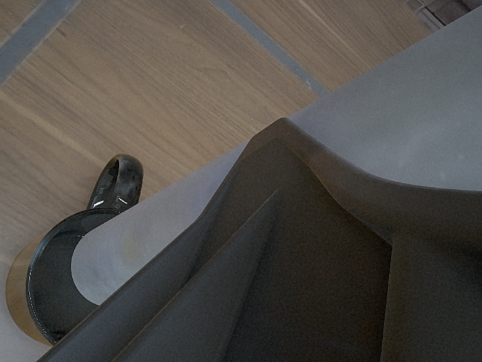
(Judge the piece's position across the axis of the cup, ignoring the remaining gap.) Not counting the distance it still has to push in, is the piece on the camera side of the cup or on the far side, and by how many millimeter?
On the camera side, 4.5 mm.
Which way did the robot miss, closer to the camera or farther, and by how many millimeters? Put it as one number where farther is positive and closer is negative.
-4.5 mm
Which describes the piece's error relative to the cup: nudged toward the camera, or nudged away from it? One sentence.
It's nudged toward the camera.
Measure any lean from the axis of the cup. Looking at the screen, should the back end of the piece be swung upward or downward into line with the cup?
downward
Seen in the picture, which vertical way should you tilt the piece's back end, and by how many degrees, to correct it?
Down, 2°
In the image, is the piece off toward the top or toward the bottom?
Top
